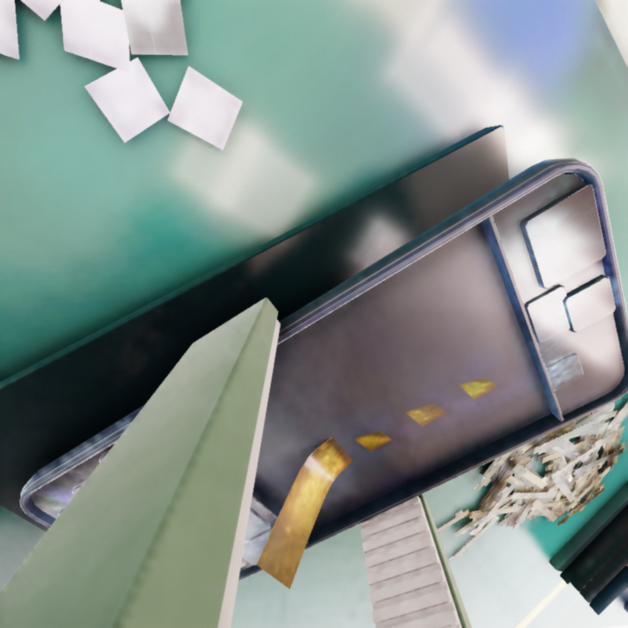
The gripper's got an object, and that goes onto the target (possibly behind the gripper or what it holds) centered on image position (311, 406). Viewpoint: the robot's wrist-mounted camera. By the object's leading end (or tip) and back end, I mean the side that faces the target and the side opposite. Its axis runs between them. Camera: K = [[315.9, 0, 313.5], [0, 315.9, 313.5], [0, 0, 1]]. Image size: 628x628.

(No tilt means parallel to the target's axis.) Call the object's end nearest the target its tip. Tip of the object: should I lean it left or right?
Left.
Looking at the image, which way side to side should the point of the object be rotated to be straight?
Left
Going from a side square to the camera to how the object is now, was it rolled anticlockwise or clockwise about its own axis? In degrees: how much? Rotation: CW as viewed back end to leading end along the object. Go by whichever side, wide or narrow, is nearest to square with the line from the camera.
anticlockwise, 24 degrees
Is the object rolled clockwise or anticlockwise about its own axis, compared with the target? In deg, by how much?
anticlockwise, 8 degrees
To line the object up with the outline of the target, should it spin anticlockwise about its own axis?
no
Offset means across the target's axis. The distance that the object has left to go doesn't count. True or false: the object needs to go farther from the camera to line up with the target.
True
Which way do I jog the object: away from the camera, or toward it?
away
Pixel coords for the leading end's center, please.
(326, 426)
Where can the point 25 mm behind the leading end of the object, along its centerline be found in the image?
(339, 506)
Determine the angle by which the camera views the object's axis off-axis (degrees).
45 degrees
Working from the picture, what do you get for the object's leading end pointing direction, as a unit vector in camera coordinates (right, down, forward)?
[-0.09, -0.41, 0.91]
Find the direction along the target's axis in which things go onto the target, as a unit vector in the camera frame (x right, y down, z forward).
[-0.30, -0.38, 0.88]
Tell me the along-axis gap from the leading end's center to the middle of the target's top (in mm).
21.7 mm
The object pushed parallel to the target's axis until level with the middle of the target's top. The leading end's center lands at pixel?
(306, 385)
